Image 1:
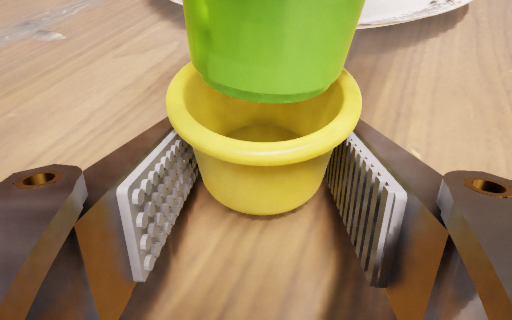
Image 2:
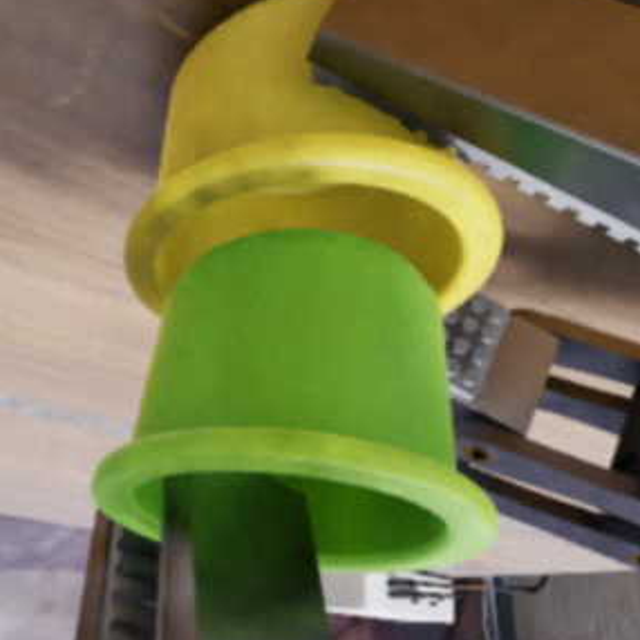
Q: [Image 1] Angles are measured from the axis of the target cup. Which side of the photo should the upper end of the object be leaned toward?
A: The left.
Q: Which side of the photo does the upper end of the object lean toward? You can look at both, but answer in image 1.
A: The right.
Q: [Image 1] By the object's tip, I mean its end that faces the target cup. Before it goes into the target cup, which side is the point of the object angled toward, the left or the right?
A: It's angled toward the left.
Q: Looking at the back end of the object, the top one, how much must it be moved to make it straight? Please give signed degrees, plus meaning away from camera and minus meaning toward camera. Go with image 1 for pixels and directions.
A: -6°
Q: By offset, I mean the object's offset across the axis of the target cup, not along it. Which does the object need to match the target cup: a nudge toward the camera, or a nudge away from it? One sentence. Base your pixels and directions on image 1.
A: It needs a nudge toward the camera.
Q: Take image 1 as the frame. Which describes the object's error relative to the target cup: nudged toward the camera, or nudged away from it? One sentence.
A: It's nudged away from the camera.
